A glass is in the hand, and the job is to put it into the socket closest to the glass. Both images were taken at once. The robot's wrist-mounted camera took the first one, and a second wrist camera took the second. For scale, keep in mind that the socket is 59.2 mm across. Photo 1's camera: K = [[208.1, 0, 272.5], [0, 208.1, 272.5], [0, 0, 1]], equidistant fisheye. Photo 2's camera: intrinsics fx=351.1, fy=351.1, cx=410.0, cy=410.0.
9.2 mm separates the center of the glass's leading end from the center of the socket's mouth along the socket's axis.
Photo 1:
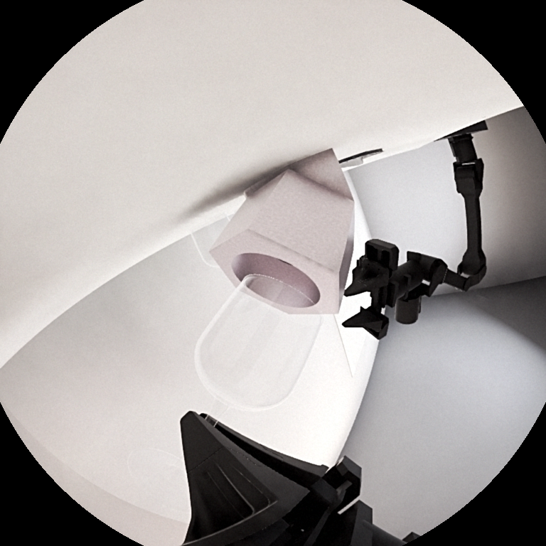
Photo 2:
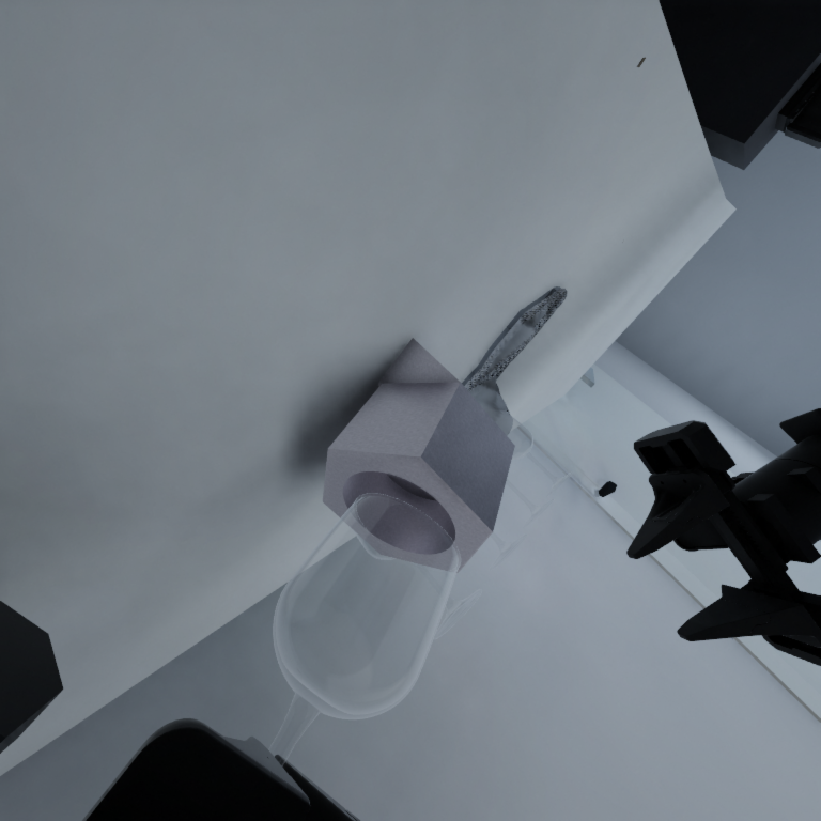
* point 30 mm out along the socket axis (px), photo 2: [367, 572]
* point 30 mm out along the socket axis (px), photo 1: [254, 327]
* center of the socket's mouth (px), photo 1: [274, 284]
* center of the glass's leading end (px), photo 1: [282, 302]
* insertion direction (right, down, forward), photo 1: [0.38, -0.80, 0.46]
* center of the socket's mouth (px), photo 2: [396, 515]
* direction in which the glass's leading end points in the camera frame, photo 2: [0.47, -0.60, 0.64]
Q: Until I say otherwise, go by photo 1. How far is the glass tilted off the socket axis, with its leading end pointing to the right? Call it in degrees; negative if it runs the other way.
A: 7
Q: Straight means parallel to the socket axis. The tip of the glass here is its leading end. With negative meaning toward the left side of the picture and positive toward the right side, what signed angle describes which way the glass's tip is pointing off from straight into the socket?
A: +7°
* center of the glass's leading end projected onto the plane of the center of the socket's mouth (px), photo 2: [412, 517]
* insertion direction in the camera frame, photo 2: [0.38, -0.58, 0.72]
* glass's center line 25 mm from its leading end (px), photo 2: [375, 584]
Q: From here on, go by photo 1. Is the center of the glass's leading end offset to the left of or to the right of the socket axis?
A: right
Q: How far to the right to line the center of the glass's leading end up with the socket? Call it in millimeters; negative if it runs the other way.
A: -9
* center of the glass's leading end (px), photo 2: [405, 533]
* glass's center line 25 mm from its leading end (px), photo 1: [261, 338]
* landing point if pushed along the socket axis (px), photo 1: [287, 290]
